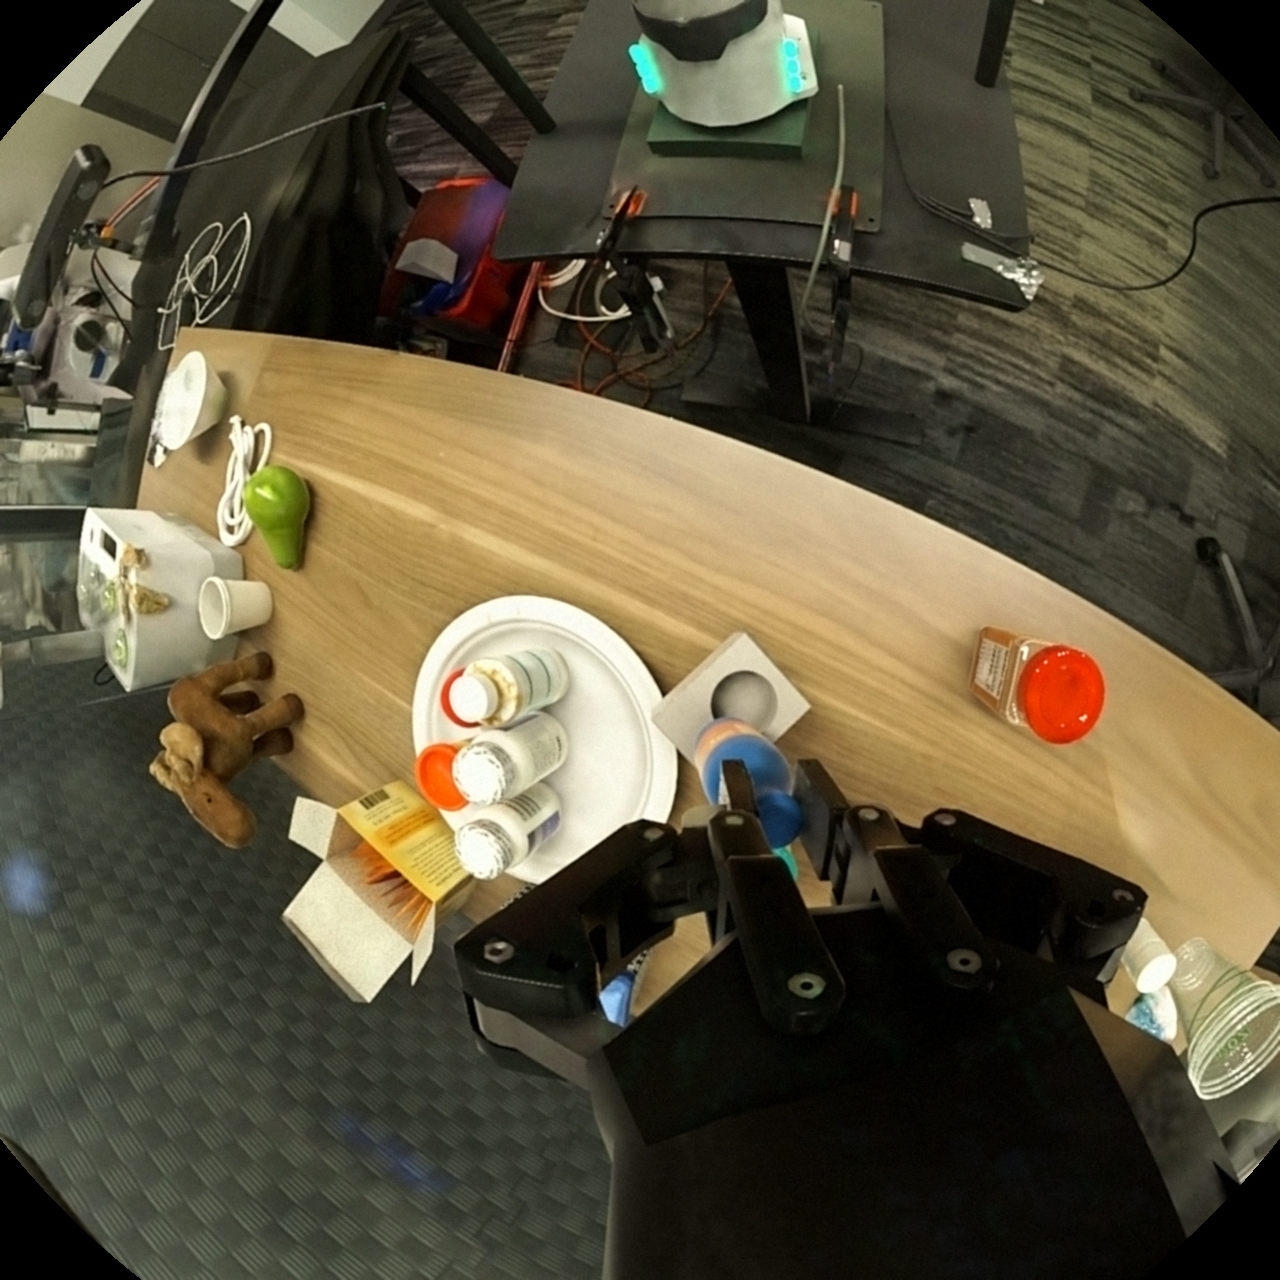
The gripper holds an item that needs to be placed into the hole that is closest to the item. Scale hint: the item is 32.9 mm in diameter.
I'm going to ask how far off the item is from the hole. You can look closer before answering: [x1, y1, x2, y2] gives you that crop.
[580, 630, 830, 880]
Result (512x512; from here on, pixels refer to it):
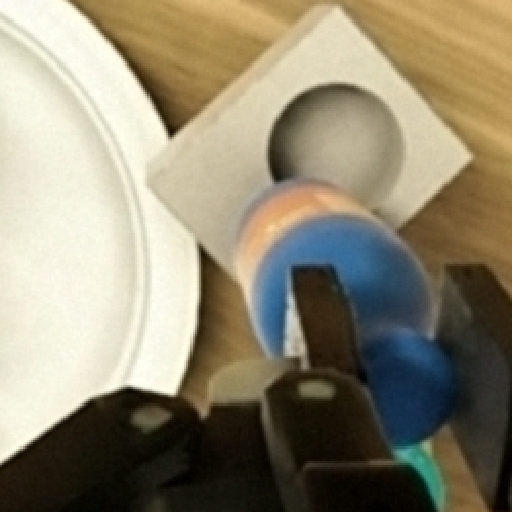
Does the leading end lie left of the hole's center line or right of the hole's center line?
left
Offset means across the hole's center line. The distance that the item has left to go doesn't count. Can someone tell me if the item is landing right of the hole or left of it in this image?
It's landing left of it.
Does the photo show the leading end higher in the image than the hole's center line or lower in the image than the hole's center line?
lower
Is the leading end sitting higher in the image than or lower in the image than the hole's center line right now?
lower
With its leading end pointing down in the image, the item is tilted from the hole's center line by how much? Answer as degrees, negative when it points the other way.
1
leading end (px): (303, 247)
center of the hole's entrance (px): (336, 152)
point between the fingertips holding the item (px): (381, 324)
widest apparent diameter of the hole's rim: 140 px
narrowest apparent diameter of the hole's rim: 137 px
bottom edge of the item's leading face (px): (301, 316)
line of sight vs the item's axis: 13°
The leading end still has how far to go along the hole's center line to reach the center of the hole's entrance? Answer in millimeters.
Hard to tell when looking along the axis: roughly 8 to 37 mm. A look from the side would help.
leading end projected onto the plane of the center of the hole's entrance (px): (295, 234)
